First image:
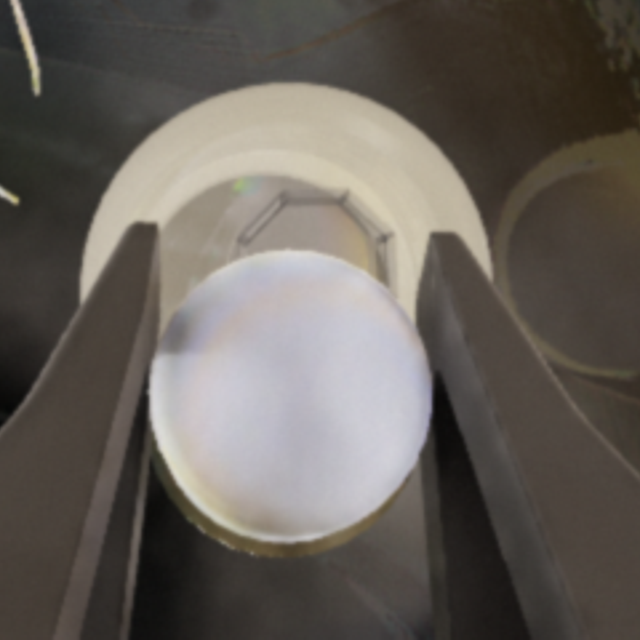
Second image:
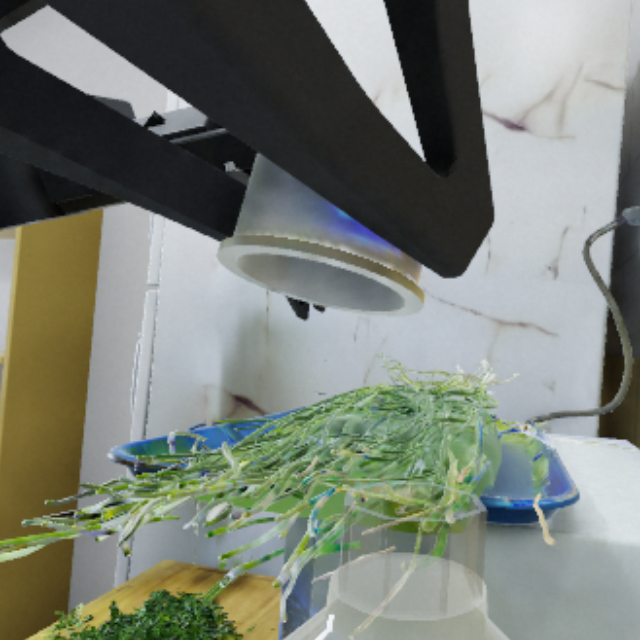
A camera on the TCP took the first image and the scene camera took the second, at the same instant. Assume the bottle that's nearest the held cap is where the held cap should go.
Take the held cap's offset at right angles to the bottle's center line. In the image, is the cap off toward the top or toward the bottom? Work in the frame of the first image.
Bottom
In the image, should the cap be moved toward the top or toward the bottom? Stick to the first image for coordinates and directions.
Top
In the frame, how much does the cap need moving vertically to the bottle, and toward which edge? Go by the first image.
18.1 mm, toward the top edge
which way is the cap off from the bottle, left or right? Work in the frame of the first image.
left
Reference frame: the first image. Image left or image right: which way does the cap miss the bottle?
Image left
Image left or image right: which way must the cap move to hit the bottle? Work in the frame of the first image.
Image right
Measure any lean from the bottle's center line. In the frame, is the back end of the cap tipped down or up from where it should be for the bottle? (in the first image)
up
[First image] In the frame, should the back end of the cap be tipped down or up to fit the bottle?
down
